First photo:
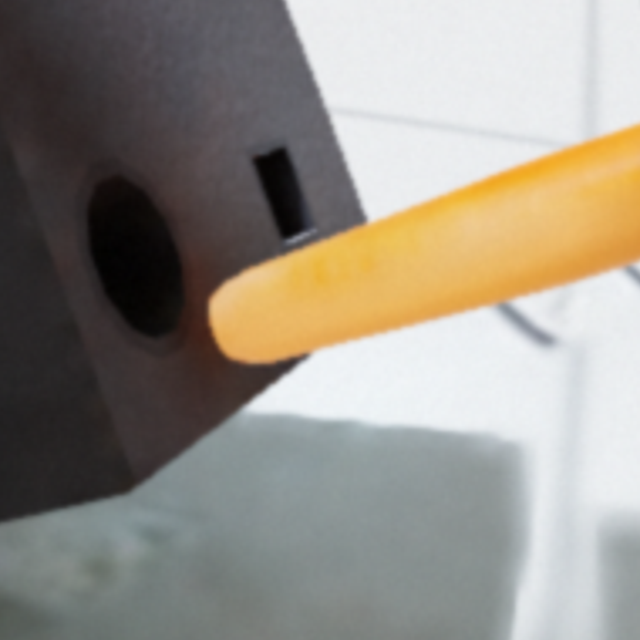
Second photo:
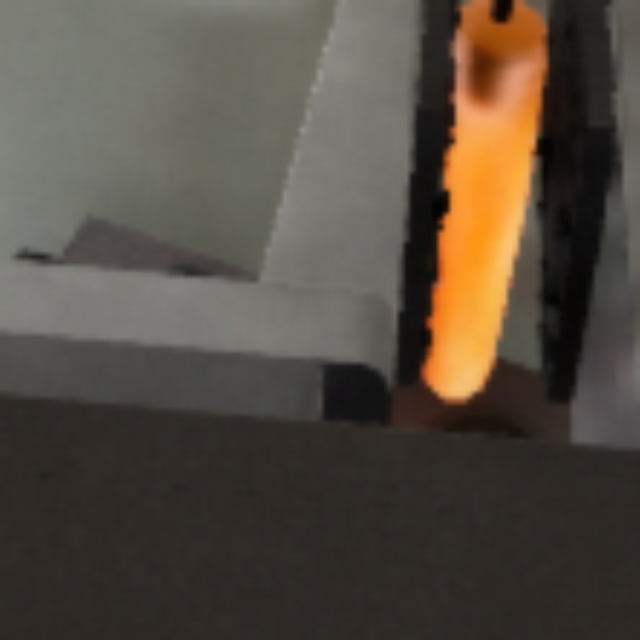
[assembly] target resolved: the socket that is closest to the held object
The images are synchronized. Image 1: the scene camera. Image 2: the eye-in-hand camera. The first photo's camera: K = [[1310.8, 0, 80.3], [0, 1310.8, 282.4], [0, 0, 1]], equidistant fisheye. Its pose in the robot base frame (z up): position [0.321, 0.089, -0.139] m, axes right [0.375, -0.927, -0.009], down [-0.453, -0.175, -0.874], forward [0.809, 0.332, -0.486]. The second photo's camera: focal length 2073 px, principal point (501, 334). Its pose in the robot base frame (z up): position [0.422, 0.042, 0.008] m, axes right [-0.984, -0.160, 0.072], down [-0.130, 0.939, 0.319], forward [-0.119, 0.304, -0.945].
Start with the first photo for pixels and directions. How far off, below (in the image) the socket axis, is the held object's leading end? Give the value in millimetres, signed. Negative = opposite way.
6.8

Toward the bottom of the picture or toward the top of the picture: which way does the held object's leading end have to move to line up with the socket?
Up

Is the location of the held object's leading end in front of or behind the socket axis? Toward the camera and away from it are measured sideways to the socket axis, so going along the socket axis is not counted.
Behind

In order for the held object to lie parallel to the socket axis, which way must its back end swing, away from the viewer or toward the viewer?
Toward
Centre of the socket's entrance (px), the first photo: (137, 256)
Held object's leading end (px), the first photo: (224, 326)
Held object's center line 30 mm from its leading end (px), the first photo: (614, 199)
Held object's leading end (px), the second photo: (453, 381)
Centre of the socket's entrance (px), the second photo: (487, 462)
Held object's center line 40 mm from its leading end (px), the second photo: (493, 75)
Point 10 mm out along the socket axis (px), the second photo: (505, 398)
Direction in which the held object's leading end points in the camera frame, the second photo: [-0.10, 0.68, 0.72]
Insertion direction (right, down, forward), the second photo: [-0.18, 0.66, 0.73]
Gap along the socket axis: 1.4 mm
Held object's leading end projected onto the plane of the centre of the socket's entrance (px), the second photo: (451, 390)
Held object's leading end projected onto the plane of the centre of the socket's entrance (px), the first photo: (208, 331)

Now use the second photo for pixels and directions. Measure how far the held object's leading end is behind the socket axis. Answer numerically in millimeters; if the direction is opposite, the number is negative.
7.8

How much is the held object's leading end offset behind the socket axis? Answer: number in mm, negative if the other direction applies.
7.8

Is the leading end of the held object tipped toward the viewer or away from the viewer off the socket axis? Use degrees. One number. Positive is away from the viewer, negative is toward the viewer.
-1
